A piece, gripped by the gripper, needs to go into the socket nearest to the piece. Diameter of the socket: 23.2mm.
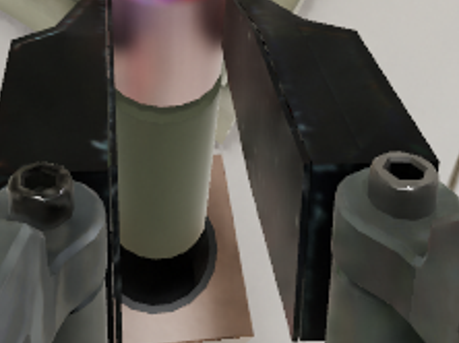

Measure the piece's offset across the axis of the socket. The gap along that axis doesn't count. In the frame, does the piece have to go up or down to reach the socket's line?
It has to go down in the frame.

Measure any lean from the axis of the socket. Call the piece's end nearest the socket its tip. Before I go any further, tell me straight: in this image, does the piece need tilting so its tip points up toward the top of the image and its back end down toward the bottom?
Yes
